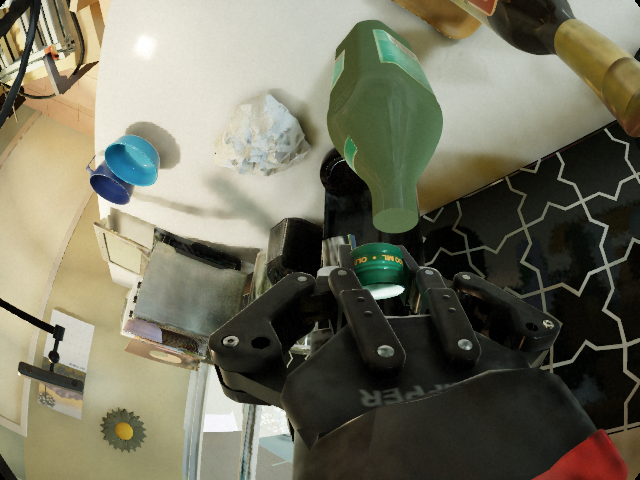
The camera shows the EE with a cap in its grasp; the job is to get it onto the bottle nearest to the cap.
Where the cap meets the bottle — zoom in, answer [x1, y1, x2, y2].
[310, 170, 440, 300]
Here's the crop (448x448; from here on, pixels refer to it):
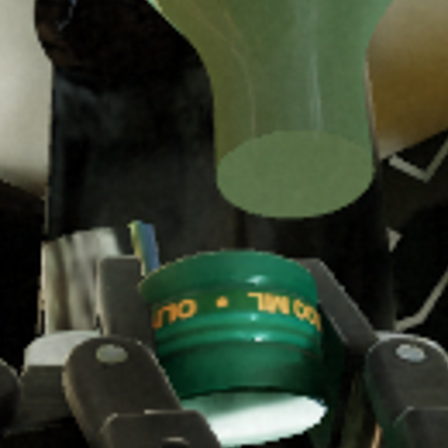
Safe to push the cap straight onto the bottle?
No. Swing the cap's rear end 4 deg left, pivoting on its leading end. Move the cap 12.3 mm right and 16.8 mm towards the camera. Then push it straight on.
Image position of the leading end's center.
[224, 289]
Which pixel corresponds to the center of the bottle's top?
[295, 177]
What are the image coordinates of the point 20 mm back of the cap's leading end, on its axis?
[232, 402]
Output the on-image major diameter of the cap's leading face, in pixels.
183 px
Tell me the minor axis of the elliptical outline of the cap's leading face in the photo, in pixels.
78 px
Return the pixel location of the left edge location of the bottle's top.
[215, 180]
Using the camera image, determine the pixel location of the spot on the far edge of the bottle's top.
[294, 218]
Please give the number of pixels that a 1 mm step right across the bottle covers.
6.3
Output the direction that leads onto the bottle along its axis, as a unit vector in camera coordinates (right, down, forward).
[0.09, -0.87, 0.48]
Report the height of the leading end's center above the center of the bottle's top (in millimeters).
10.9 mm
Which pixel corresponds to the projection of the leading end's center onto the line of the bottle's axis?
[299, 237]
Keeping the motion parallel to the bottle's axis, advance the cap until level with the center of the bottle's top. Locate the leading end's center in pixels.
[223, 233]
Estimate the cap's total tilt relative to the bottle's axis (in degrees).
4 deg
